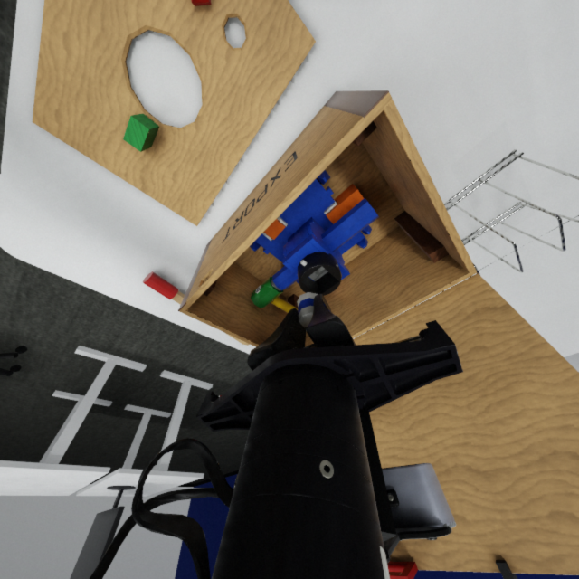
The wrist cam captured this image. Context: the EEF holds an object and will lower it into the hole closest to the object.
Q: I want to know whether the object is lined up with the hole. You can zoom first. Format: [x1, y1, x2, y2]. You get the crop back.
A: [240, 230, 360, 350]
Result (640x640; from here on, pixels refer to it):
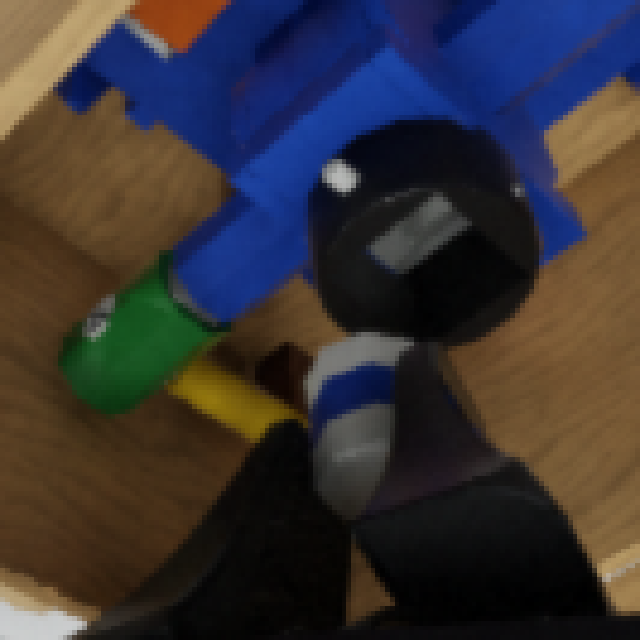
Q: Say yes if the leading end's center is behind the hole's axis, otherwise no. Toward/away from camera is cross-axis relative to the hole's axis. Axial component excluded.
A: yes
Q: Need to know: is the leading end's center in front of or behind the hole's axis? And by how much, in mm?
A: 3.7 mm behind
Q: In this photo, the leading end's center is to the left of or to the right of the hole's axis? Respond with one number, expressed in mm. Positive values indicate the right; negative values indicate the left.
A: -15.9
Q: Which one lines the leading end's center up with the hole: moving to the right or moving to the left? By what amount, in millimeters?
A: 15.9 mm right
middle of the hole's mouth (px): [430, 276]
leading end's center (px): [366, 368]
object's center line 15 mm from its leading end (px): [374, 427]
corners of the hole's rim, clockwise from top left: [327, 277], [437, 192], [531, 276], [423, 350]
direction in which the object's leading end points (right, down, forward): [-0.03, -0.68, 0.74]
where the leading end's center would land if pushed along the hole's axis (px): [355, 305]
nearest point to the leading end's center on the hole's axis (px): [445, 338]
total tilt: 1°
